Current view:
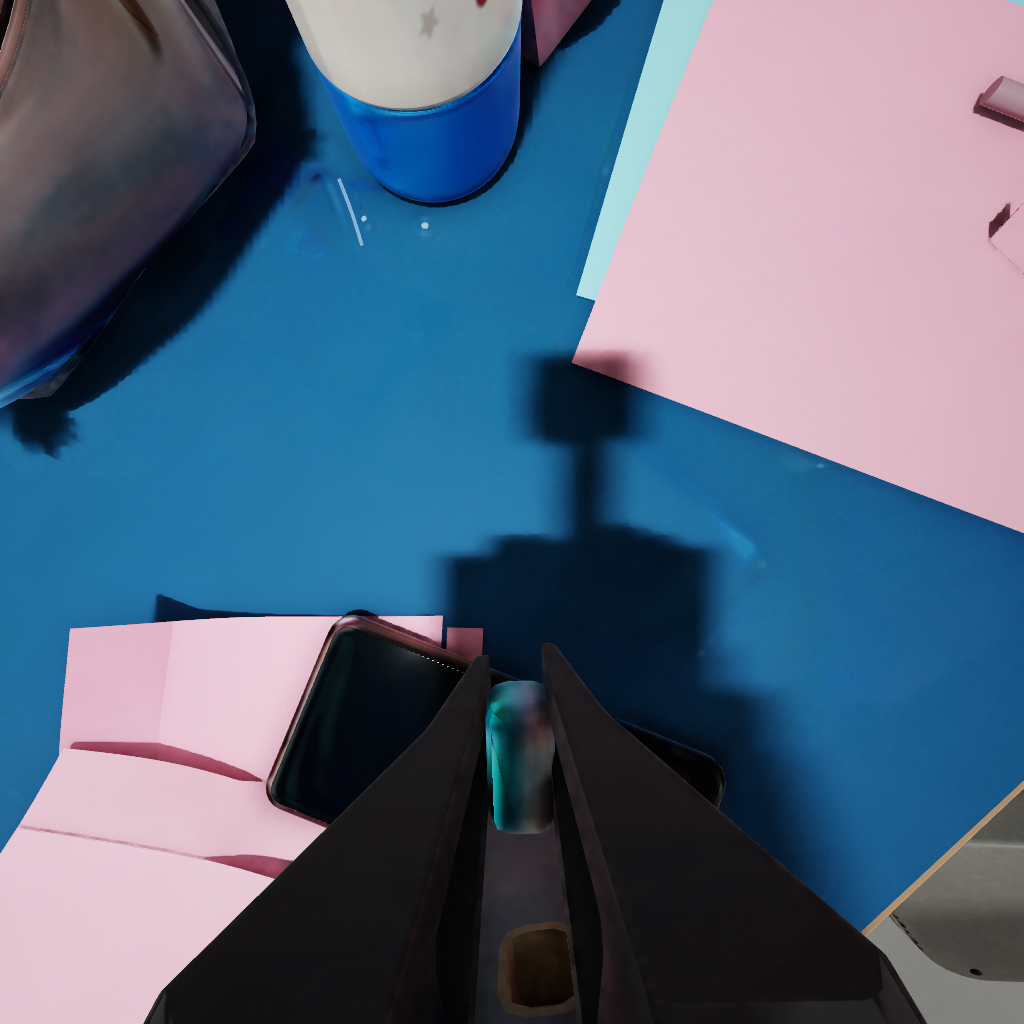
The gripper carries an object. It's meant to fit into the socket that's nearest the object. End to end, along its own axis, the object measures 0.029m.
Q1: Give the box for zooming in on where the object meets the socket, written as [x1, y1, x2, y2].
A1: [310, 504, 830, 1024]
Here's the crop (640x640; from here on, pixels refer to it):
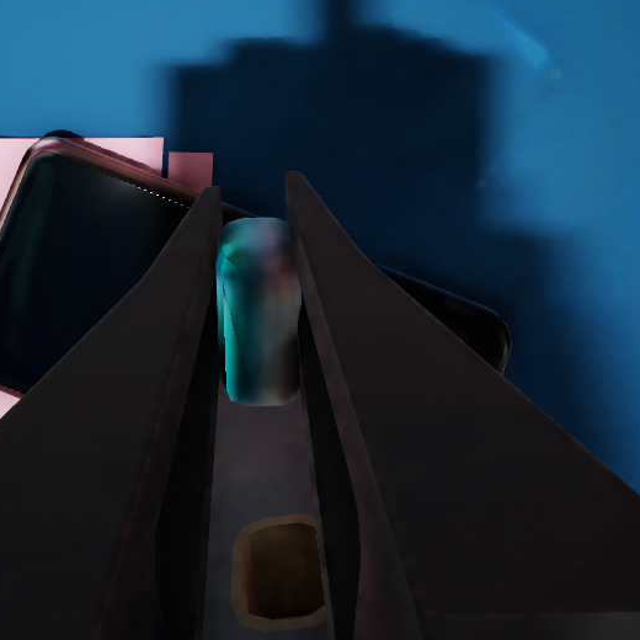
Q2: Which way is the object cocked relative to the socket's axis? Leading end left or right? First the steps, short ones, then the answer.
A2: Leading end at (262, 382)
20 mm back along its center line: (259, 275)
If it were straight, that would be at (248, 269)
The difference has a component of 10.2 px right
At about 5.64 px/mm, that's 10.2 / 5.64 = 1.8 mm
Its tail end leans asin(1.8 / 20) = 5° that way, so its leading end points left
Answer: left
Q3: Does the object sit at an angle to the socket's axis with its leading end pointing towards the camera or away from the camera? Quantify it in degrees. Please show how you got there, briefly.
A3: If it were straight, the object would be seen about 58° from end-on
It's seen about 50° from end-on
Its tail end leans 58 - 50 = 8° towards the camera, so its leading end points away from the camera
Answer: away, 8°
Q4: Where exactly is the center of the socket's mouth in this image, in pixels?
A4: (284, 567)
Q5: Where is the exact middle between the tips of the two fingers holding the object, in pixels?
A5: (253, 203)
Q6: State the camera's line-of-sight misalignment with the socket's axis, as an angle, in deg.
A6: 46°
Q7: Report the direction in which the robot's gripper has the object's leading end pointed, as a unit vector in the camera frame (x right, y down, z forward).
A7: [0.03, 1.00, 0.08]
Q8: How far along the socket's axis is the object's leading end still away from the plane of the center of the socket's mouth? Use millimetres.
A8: 32.0 mm
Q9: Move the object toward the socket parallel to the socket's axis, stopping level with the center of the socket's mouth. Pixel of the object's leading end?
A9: (285, 567)
